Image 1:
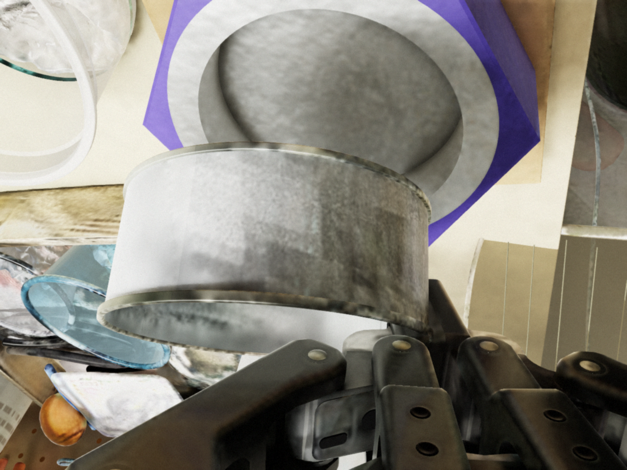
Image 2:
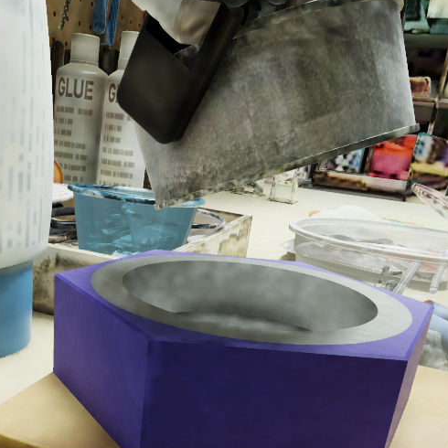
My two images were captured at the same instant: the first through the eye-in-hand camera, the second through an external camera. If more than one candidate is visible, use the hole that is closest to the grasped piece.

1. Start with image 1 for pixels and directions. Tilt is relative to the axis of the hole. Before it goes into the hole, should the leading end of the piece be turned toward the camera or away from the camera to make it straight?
away
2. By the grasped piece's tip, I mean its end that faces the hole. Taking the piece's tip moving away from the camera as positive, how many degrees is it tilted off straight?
-19.1°
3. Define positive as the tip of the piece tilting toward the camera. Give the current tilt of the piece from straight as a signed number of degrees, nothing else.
19.1
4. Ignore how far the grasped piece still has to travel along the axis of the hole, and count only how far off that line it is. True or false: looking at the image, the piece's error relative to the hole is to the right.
False
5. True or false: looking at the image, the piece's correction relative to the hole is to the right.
True
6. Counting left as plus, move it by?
-7 mm
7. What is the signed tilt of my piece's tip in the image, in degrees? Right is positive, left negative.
-11.5°
